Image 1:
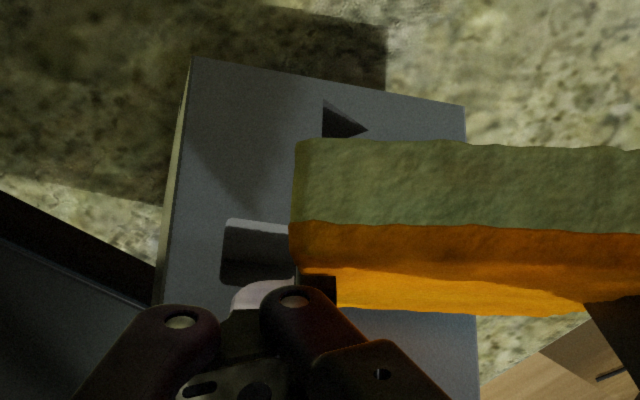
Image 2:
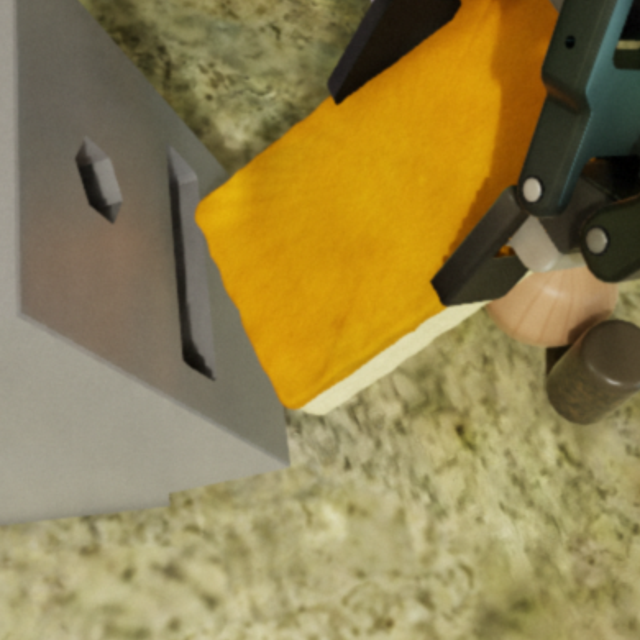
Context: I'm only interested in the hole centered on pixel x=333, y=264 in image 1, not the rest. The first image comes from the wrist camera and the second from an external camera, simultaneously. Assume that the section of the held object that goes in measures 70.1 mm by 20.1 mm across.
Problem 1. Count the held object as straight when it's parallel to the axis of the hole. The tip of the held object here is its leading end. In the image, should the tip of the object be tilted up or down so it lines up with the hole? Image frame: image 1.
down

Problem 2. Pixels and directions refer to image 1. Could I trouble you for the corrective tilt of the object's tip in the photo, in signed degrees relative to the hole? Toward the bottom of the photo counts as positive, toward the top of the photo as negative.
+12°

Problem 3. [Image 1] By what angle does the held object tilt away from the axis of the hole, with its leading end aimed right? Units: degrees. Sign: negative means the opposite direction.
17

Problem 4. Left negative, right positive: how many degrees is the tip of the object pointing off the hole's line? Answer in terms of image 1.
17°

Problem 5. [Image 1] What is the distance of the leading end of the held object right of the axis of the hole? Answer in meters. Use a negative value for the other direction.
0.025

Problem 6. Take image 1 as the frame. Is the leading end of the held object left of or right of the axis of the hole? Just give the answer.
Right

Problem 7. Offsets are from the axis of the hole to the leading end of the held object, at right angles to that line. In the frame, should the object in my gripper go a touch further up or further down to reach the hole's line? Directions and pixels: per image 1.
up

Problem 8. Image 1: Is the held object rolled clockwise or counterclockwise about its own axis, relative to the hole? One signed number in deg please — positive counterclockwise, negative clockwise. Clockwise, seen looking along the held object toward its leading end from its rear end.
1
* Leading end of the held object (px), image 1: (433, 281)
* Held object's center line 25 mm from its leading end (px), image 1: (443, 271)
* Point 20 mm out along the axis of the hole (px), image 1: (352, 243)
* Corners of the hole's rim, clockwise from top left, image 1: (225, 216), (437, 246), (439, 311), (218, 285)
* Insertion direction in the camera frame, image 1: [-0.27, 0.39, 0.88]
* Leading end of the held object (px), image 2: (249, 313)
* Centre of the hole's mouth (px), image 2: (190, 260)
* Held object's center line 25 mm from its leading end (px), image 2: (319, 261)
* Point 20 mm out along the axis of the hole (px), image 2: (252, 243)
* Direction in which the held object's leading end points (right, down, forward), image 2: [-0.77, 0.56, 0.30]
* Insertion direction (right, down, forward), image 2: [-0.94, 0.24, 0.23]
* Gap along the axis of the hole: 0.020 m
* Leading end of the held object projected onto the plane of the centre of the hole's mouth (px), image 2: (184, 330)
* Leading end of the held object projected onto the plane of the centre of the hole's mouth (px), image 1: (408, 299)

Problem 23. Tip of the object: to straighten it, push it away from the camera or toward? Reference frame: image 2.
Toward

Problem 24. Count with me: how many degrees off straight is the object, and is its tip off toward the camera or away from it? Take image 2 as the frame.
4 degrees, away from the camera.

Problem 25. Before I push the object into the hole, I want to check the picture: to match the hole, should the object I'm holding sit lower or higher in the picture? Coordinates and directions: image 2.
higher

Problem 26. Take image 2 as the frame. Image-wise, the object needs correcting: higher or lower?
Higher

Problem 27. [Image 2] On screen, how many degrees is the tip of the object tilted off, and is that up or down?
21°, down

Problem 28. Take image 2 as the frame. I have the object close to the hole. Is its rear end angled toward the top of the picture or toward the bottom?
Top
